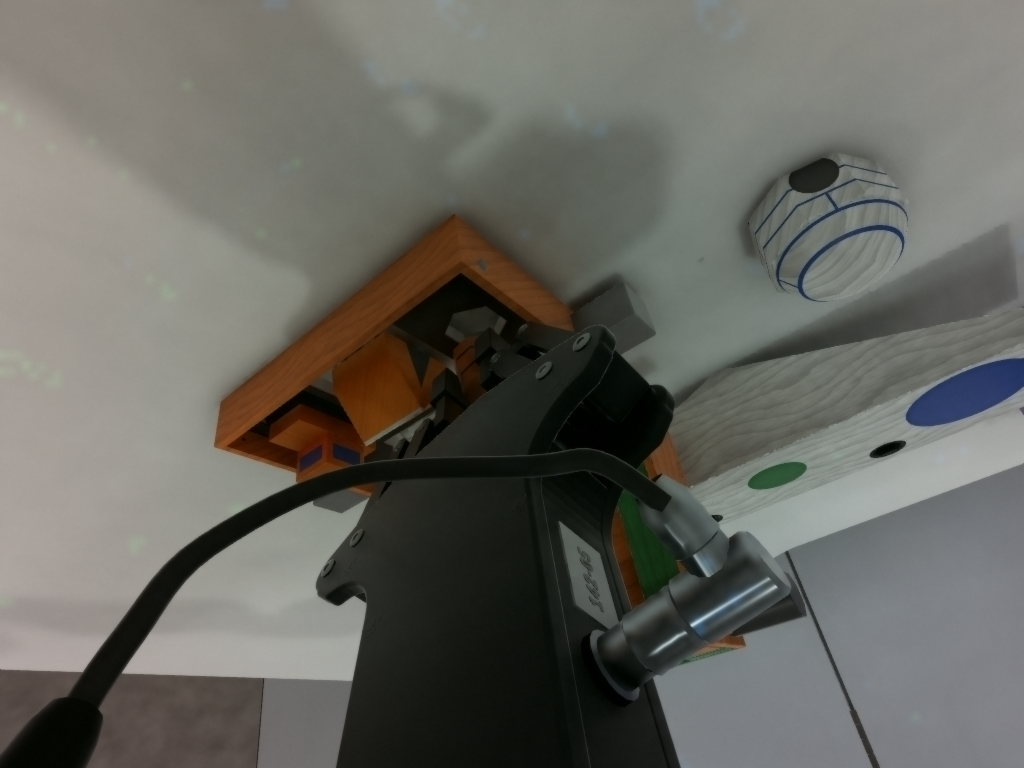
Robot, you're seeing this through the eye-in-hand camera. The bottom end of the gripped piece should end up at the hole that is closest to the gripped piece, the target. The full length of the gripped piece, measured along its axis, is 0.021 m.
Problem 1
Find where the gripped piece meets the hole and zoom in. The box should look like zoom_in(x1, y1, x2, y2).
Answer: zoom_in(390, 300, 530, 440)
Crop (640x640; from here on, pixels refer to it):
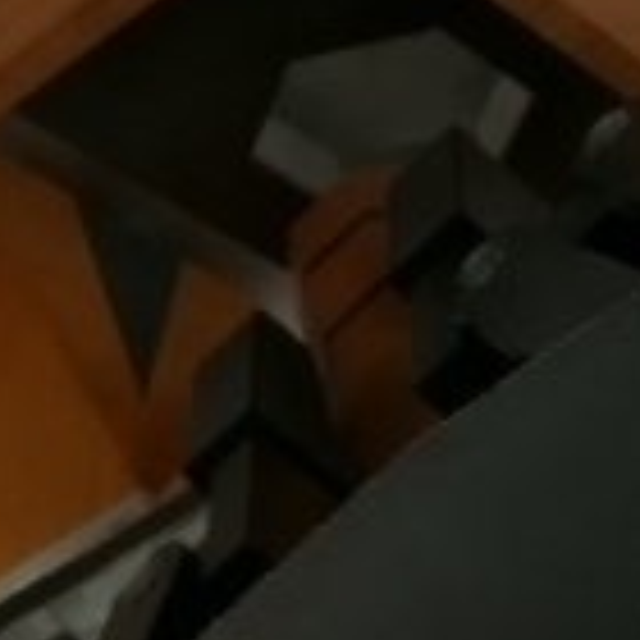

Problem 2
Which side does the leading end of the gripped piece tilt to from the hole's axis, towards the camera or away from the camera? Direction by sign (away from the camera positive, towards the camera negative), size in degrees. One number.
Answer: 17

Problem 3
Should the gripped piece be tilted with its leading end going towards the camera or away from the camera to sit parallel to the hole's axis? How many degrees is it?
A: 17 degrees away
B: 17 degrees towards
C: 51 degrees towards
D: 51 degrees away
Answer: B

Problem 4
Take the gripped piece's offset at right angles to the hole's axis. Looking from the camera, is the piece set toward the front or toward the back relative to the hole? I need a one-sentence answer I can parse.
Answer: It is set toward the back.

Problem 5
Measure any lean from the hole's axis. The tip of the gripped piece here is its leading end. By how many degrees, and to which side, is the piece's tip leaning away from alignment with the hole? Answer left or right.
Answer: 6 degrees, left

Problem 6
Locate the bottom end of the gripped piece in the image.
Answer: (390, 247)

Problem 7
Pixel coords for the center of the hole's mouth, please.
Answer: (391, 128)

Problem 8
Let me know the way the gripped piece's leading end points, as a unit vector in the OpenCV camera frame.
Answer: [-0.24, -0.59, 0.77]

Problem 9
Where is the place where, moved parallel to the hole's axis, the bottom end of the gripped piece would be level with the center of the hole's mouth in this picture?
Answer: (387, 221)

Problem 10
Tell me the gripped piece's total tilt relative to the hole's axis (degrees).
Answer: 18 degrees
